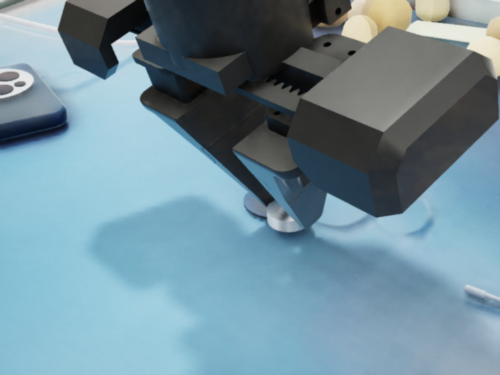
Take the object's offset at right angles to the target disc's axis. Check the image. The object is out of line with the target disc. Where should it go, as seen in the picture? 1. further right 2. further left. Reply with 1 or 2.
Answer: 2

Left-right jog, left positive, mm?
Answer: 6.8 mm

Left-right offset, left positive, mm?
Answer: -6.8 mm

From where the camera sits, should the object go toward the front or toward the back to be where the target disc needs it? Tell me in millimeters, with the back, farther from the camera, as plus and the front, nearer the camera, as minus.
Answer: +19.3 mm

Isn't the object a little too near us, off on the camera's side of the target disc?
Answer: Yes
